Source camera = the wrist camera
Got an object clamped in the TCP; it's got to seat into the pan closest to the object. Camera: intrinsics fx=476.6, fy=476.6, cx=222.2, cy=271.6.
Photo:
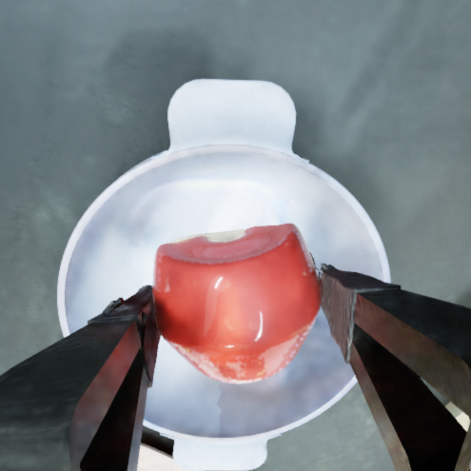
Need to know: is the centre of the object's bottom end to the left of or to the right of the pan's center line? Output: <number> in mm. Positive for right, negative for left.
4

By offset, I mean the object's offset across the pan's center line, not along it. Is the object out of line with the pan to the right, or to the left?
right

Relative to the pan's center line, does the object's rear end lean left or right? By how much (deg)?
1° right

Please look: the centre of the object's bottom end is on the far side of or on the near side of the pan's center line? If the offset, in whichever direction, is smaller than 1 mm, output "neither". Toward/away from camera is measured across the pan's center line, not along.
Near side

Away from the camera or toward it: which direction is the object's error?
Toward the camera.

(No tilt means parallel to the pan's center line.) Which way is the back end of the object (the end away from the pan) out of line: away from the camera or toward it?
Away from the camera

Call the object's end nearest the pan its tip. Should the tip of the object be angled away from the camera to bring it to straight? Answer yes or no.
yes

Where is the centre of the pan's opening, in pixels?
(226, 314)

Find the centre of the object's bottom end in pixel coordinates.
(236, 297)

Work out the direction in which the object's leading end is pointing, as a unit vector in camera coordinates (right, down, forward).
[-0.06, -0.45, 0.89]

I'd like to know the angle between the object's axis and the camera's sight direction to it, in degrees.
30

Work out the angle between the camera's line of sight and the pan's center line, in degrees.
28

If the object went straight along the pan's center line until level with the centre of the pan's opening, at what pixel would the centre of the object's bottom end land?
(233, 279)

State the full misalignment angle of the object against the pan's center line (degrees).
4
